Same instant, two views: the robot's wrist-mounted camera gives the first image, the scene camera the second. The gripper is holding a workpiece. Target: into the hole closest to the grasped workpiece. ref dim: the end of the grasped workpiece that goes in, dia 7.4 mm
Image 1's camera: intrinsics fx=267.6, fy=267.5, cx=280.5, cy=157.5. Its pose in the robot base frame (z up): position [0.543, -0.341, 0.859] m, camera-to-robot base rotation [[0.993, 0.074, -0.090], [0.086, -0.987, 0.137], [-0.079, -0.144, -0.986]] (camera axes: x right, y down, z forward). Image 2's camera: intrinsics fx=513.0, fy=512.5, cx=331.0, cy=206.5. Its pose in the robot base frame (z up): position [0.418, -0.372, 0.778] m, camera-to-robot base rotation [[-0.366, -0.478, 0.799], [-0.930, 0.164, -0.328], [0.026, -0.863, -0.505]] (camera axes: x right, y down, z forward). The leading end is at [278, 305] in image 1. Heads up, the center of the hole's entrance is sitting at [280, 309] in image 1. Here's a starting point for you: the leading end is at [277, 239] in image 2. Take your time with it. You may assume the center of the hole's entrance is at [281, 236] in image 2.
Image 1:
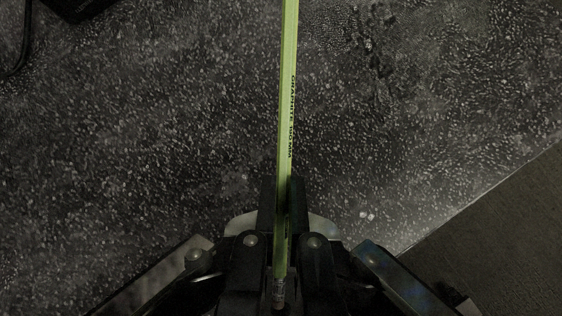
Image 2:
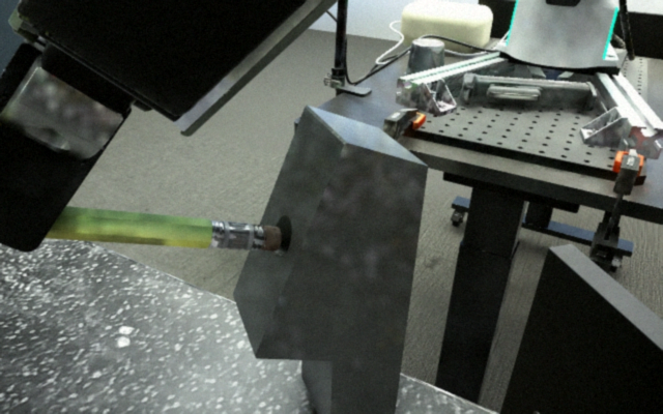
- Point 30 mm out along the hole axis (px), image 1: [283, 263]
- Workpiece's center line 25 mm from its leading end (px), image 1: [279, 265]
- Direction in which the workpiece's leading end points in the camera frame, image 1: [-0.04, 0.98, 0.17]
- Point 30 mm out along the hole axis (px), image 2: [175, 219]
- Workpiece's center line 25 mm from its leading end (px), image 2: [187, 232]
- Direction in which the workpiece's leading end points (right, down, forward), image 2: [0.87, 0.10, 0.48]
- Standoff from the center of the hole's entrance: 2 mm
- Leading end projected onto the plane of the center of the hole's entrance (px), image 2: [283, 240]
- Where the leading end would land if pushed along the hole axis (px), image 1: [277, 308]
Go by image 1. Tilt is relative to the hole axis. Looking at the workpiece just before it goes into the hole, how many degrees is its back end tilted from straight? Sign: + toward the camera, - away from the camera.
-5°
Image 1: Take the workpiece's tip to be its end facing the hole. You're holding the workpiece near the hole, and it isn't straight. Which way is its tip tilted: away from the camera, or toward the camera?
toward
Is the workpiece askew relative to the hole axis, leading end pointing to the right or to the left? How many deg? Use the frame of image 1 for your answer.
1° right
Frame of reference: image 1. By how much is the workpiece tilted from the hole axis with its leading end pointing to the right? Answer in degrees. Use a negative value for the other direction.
1
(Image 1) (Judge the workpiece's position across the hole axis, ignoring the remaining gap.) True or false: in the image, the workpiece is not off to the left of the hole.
False
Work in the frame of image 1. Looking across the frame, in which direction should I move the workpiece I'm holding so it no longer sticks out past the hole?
To the right.
